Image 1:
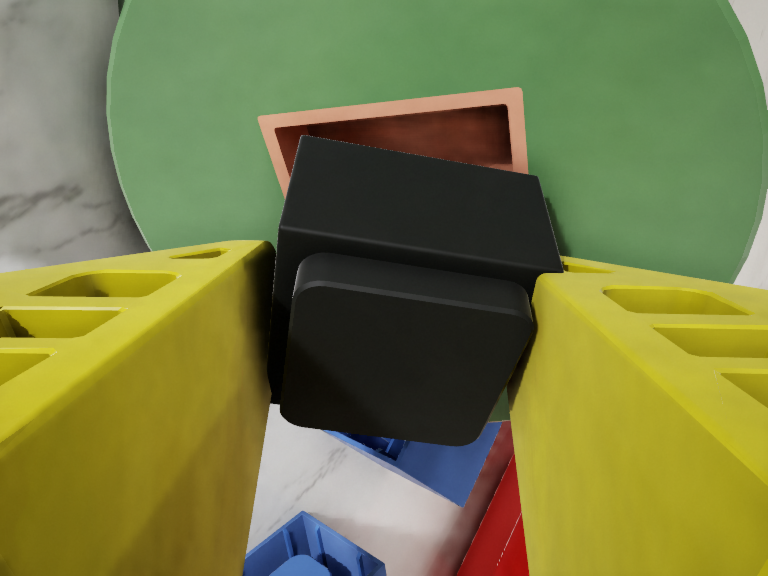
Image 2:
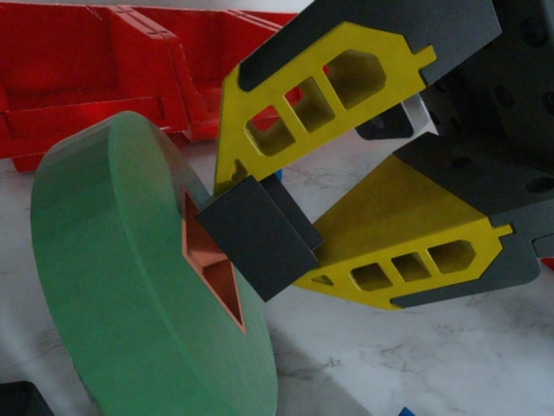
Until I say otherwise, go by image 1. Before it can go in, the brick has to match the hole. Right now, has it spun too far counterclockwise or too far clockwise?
clockwise

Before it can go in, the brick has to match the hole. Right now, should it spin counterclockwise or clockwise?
counterclockwise

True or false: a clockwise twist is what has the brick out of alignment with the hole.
True

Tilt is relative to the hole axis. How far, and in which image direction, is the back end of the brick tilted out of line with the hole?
11.4° to the right

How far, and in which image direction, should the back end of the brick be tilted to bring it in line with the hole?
11.4° to the left

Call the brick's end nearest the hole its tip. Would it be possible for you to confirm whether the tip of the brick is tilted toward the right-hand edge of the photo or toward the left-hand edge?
It is tilted toward the left-hand edge.

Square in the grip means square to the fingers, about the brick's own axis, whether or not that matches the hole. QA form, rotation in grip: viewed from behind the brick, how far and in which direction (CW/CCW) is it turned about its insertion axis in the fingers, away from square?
10.9° CW
